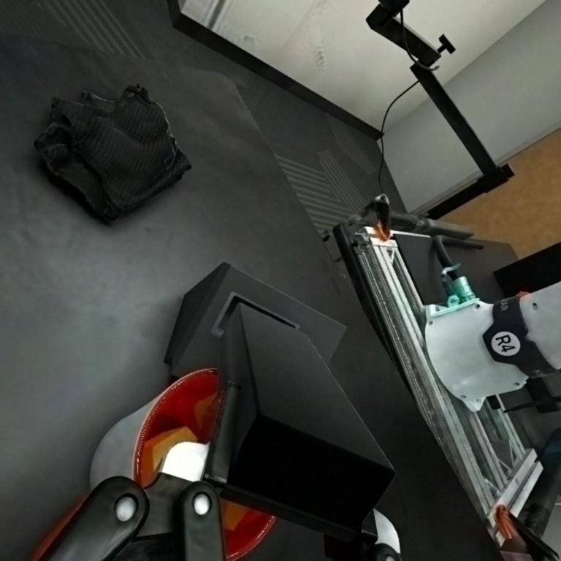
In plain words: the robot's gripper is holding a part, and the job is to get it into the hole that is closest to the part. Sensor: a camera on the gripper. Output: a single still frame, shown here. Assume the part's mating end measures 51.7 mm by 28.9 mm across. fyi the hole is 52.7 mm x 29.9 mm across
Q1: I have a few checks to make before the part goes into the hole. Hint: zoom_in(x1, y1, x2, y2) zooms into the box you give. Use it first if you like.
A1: zoom_in(100, 180, 440, 520)
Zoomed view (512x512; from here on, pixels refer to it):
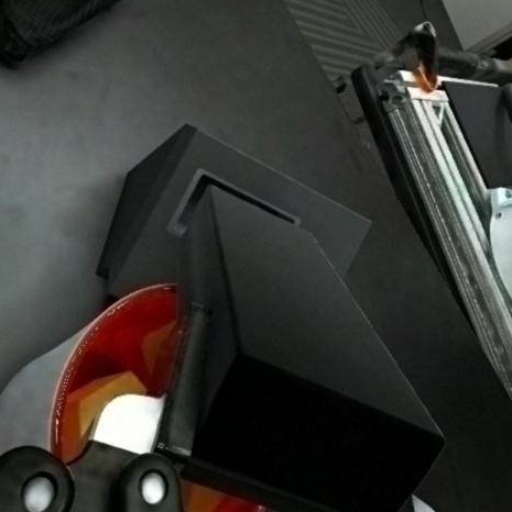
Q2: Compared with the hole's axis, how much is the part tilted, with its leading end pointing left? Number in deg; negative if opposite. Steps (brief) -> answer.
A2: Leading end at (246, 236)
50 mm back along its center line: (261, 288)
If it were straight, that would be at (278, 273)
The difference has a component of 16.4 px left
At about 2.8 px/mm, that's 16.4 / 2.8 = 5.9 mm
Its rear end leans asin(5.9 / 50) = 7° that way, so its leading end points right
Final answer: -7
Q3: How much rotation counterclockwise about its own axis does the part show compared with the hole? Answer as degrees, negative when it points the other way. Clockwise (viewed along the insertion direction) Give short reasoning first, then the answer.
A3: Across its leading end, its midline runs from (193, 212) to (296, 260)
Matched to the hole, that would run from (193, 210) to (295, 261)
So it's rolled about 1° counterclockwise
Final answer: 1
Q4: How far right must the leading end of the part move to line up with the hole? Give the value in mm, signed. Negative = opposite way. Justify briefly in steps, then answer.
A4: Leading end at (246, 236), hole at (235, 225)
Gap along the axis ≈ 24.7 mm
Pushed straight in, it lands at (234, 223)
Its miss has a component of 1.2 px left
Scale that way ≈ 2.04 px/mm
Offset = 1.2 / 2.04 = 0.6 mm
Final answer: 0.6
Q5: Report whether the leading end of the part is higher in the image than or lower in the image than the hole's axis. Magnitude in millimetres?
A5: Higher, 0.8 mm
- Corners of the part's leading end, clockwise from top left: (208, 182), (312, 232), (281, 287), (177, 240)
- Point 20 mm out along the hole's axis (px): (245, 235)
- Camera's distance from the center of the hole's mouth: 25.9 cm
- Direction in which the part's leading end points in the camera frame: [-0.15, -0.20, 0.97]
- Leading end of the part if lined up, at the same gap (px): (247, 238)
